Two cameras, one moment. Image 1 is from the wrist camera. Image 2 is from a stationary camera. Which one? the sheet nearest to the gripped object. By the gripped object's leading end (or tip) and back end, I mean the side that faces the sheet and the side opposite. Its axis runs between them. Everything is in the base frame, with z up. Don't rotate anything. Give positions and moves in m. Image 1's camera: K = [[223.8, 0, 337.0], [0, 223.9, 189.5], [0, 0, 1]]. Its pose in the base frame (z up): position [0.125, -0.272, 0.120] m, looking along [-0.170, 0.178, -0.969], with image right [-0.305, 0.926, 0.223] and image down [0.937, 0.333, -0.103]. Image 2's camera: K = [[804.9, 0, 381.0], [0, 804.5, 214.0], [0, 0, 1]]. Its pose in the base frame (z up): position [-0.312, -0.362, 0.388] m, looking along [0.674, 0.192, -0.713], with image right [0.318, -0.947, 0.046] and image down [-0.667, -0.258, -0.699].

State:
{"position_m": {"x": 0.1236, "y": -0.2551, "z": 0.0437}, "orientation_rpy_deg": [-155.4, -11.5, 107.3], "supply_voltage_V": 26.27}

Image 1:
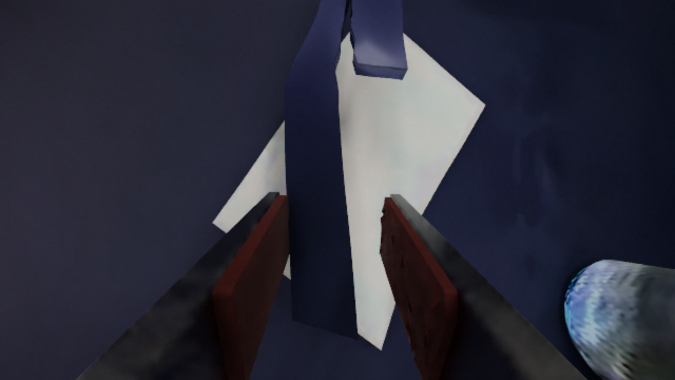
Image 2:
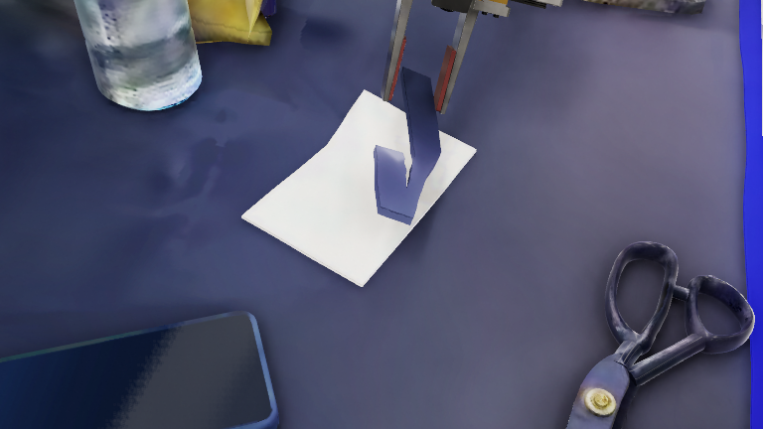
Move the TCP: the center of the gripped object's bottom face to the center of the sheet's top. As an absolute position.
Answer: {"x": 0.1215, "y": -0.2255, "z": 0.0066}

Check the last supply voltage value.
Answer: 26.27 V

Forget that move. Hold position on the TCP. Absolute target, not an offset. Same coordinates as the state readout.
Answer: {"x": 0.1236, "y": -0.2551, "z": 0.0437}
